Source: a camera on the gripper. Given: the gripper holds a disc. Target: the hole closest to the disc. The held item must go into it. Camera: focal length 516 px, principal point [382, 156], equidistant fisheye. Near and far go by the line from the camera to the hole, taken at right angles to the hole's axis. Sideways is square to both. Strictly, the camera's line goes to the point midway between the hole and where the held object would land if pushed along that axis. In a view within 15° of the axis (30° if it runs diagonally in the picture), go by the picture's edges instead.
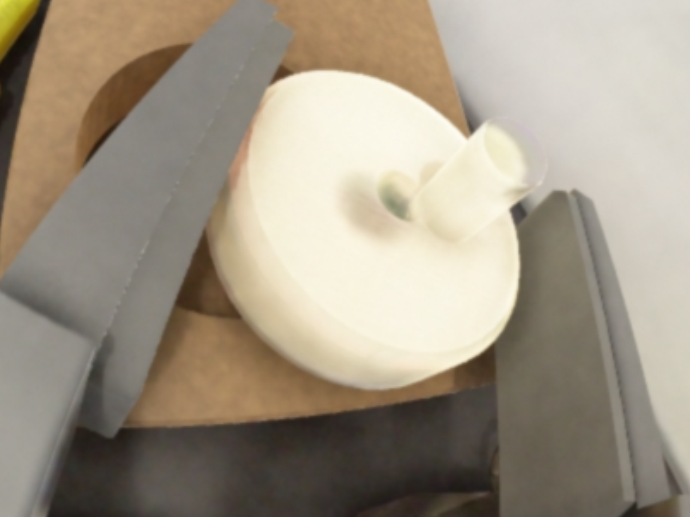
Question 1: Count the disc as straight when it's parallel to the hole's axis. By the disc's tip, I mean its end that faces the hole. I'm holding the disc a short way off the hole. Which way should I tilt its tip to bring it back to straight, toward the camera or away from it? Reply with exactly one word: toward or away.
away
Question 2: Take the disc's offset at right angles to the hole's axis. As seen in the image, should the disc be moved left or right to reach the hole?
Left
